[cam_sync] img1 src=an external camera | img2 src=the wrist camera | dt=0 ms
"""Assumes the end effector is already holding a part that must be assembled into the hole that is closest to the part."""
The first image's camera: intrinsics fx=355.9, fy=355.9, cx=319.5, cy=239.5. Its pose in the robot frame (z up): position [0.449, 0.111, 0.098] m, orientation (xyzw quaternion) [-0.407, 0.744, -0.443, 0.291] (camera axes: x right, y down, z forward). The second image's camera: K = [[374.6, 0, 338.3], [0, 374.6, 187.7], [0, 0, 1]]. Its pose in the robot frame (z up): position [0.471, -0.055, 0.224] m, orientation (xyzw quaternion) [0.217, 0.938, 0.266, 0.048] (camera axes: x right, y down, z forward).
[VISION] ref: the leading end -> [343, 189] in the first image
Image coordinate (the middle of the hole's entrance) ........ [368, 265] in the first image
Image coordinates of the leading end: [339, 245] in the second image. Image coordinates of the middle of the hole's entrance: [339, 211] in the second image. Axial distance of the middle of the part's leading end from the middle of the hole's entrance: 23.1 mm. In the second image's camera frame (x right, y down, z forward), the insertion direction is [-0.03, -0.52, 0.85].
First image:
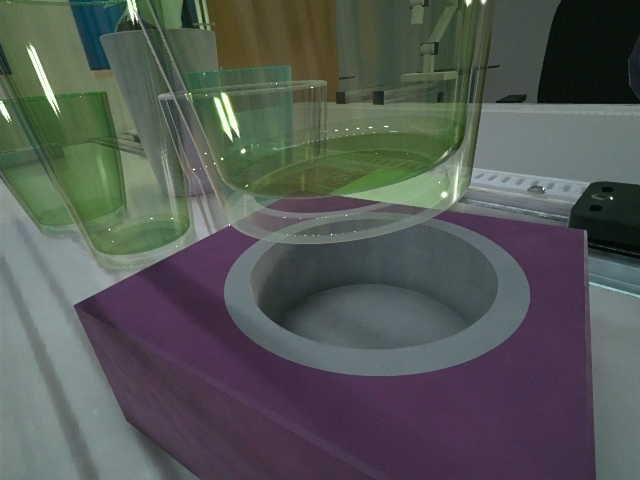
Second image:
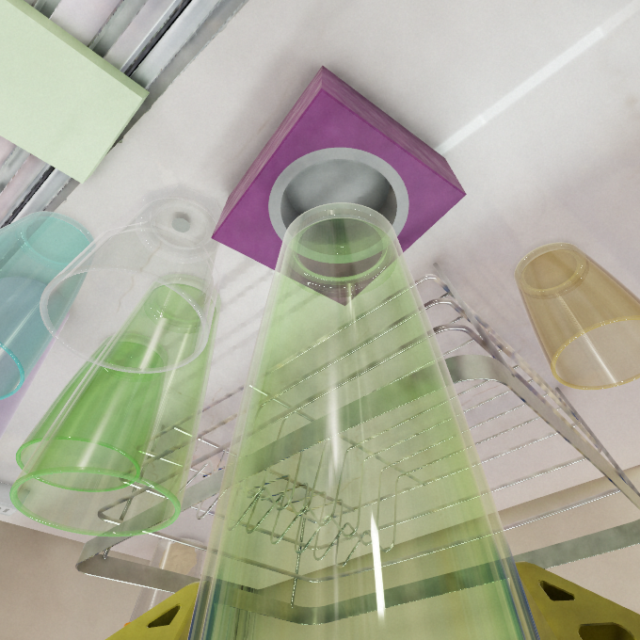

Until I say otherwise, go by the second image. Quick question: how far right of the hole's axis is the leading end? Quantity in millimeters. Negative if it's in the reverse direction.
-0.3

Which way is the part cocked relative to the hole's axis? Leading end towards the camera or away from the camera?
Towards

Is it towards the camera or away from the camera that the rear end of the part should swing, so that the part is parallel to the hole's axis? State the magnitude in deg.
5.3° towards

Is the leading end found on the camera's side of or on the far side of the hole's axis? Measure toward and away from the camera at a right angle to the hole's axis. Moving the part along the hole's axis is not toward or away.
Far side

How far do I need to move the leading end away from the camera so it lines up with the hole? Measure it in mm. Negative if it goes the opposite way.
-6.1

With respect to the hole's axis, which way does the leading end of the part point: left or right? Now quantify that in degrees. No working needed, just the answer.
0.5° left

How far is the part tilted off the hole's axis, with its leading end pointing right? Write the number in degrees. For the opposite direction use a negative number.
-0.5

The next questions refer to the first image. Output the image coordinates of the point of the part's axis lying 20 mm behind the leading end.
[331, 107]

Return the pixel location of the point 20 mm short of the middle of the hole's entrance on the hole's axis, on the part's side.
[367, 198]

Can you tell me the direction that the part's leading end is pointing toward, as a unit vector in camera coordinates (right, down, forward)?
[0.16, 0.88, 0.45]

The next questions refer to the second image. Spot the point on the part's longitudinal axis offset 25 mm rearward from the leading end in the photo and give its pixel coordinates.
[341, 282]

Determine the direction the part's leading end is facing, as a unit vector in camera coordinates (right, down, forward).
[-0.04, -0.60, 0.80]

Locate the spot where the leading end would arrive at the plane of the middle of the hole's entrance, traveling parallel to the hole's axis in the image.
[338, 219]

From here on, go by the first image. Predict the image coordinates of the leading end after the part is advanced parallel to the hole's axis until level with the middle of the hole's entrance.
[346, 267]

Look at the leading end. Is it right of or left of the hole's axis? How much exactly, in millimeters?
6.0 mm left

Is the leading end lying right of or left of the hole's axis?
Left
